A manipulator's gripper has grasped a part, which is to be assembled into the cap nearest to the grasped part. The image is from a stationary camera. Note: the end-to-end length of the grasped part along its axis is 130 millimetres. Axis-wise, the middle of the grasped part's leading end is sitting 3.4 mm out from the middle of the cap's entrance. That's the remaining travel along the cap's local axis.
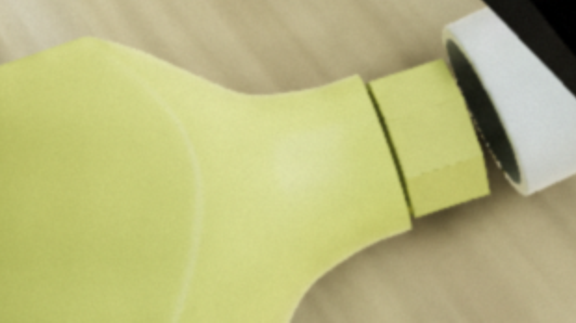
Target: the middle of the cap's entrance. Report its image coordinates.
(483, 110)
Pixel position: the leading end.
(462, 125)
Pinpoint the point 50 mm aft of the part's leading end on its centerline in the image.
(140, 234)
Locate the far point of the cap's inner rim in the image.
(473, 115)
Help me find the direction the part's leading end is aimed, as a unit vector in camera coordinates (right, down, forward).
[0.95, -0.32, -0.02]
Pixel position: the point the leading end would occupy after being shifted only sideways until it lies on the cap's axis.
(462, 120)
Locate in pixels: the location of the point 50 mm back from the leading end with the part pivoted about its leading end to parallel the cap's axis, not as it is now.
(154, 268)
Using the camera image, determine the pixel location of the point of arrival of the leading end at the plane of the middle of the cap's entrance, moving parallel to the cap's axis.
(483, 115)
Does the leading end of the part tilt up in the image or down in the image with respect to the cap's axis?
down
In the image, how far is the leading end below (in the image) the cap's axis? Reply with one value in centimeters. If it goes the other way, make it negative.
0.06
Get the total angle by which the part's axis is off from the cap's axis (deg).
6°
